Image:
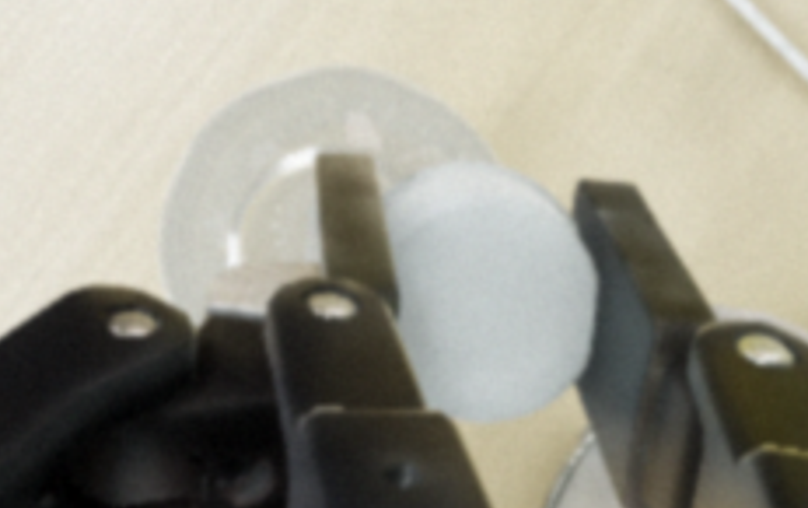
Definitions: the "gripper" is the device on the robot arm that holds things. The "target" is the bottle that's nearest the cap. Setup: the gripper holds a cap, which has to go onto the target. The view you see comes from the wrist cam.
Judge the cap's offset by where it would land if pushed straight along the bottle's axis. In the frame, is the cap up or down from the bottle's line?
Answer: It's down from the line in the frame.

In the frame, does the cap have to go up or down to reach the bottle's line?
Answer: It has to go up in the frame.

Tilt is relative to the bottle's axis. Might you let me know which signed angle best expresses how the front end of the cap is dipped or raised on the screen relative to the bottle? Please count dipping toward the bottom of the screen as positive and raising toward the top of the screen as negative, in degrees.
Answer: -14°

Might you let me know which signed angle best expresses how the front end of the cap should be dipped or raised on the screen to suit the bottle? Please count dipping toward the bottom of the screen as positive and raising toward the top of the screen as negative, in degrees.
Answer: +14°

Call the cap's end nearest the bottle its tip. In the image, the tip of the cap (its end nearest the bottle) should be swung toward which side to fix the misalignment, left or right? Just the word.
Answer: right

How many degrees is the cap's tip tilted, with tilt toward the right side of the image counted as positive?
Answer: -4°

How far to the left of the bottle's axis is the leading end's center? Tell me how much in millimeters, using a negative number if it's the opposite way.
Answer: -17.5

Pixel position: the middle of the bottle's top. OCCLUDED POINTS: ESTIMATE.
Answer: [330, 253]

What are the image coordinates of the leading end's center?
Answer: [467, 278]

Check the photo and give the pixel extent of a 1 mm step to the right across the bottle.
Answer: 7.1

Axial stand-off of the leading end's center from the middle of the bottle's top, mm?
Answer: Hard to tell from nearly end-on: roughly 7 to 28 mm. A side view would settle it.

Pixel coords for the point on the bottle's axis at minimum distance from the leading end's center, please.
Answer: [325, 258]

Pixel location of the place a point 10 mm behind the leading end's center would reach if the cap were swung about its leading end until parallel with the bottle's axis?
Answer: [473, 282]

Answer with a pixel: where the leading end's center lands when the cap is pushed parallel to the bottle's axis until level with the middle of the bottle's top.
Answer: [456, 271]
